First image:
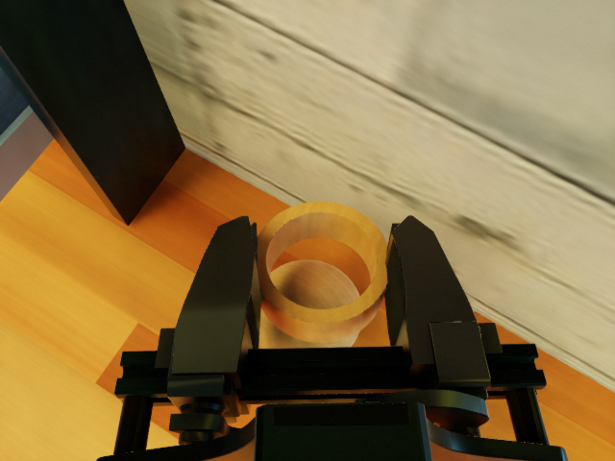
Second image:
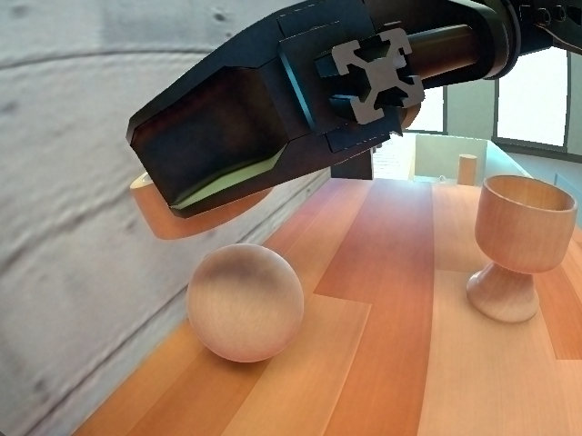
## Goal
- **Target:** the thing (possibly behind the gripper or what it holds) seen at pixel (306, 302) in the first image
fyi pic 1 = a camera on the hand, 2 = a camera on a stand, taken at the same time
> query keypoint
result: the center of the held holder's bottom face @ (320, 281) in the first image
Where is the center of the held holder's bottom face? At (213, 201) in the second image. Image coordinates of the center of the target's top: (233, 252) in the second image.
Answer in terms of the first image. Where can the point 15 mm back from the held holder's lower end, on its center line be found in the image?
(321, 258)
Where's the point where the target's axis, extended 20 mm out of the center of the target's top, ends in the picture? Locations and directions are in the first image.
(307, 290)
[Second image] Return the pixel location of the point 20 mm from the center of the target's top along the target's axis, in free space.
(222, 191)
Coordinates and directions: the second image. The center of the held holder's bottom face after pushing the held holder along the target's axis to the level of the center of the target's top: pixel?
(222, 247)
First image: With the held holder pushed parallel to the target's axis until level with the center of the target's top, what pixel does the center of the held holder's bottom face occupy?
(318, 291)
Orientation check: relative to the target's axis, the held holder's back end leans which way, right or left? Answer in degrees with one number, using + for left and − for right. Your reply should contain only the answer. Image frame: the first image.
1
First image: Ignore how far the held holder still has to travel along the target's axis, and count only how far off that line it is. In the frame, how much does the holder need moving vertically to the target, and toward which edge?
3.7 mm, toward the bottom edge
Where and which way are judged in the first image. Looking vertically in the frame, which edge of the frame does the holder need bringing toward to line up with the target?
The bottom edge
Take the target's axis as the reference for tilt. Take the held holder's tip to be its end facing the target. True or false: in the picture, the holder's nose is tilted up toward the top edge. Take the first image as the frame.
False
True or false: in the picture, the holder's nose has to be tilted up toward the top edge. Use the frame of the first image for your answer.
True
